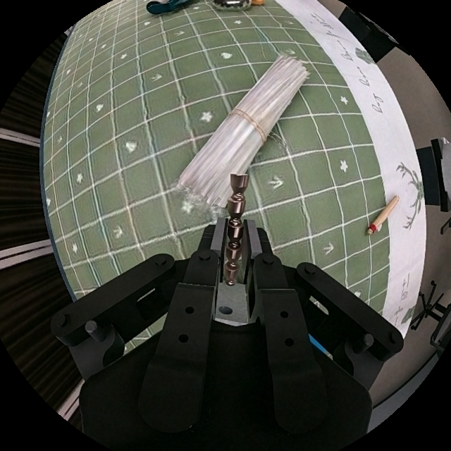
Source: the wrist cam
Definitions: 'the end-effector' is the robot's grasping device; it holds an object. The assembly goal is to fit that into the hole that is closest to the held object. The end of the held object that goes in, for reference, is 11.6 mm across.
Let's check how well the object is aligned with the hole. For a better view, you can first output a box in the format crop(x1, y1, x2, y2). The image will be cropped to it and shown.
crop(150, 220, 280, 350)
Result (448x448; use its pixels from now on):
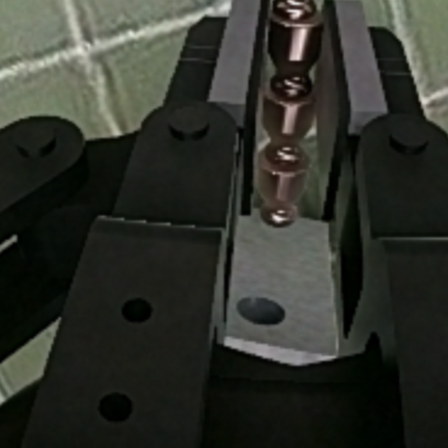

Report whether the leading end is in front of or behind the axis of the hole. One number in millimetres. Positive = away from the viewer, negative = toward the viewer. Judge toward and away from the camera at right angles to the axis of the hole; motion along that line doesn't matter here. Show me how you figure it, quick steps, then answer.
Leading end at (278, 217), hole at (261, 310)
Gap along the axis ≈ 28.6 mm
Pushed straight in, it lands at (251, 317)
Its miss has a component of 9.2 px toward the viewer
Scale that way ≈ 2.26 px/mm
Offset = 9.2 / 2.26 = 4.1 mm
Answer: -4.1

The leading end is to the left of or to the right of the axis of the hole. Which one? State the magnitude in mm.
Left, 1.7 mm

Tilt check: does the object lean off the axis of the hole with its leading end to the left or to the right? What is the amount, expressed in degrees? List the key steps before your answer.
Leading end at (278, 217)
30 mm back along its center line: (288, 98)
If it were straight, that would be at (309, 90)
The difference has a component of 17.6 px to the left
At about 4.92 px/mm, that's 17.6 / 4.92 = 3.6 mm
Its tail end leans asin(3.6 / 30) = 7° that way, so its leading end points to the right
Answer: Right, 7°

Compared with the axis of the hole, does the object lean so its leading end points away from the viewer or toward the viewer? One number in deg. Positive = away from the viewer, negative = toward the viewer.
13

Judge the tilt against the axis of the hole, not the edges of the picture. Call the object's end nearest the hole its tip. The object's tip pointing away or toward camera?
away

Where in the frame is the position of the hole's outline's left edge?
(236, 304)

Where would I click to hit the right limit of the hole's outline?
(285, 316)

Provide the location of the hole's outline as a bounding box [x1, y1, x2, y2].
[236, 296, 285, 325]

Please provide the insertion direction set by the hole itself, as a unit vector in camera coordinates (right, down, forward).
[-0.21, 0.97, 0.13]
